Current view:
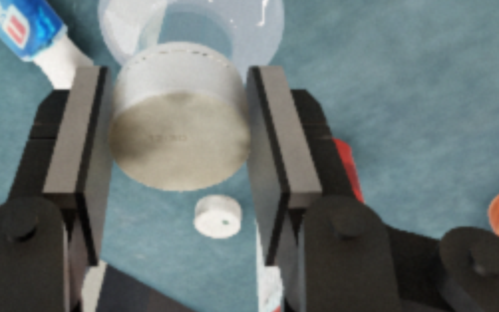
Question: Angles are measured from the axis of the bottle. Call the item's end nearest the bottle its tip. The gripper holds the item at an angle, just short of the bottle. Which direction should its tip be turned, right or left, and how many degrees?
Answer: Right, 7 degrees
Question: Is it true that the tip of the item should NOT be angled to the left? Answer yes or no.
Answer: yes
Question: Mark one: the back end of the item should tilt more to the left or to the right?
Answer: left
